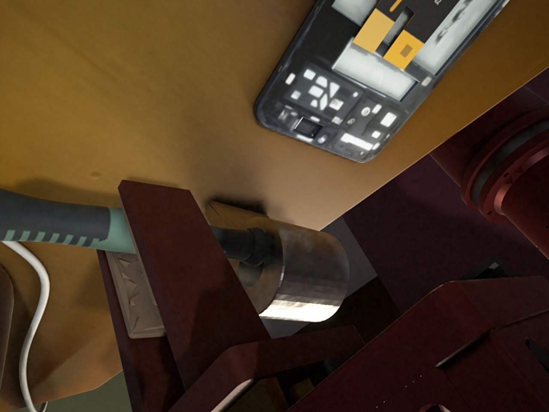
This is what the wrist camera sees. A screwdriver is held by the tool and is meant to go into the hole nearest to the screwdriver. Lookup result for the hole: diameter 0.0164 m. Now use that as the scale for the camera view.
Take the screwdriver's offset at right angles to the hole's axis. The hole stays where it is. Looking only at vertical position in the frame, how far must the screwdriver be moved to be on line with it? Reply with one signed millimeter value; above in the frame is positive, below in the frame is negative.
-8 mm
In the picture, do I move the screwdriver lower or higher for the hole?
Move it lower in the picture.
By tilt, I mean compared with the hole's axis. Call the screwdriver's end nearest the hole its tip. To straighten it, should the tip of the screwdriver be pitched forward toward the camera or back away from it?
The tip should be pitched forward toward the camera.
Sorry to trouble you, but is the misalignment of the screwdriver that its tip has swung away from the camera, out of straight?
Yes
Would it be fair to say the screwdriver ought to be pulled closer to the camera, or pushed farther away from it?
pushed
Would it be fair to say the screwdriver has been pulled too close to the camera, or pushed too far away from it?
pulled
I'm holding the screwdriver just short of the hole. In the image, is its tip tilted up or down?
Up
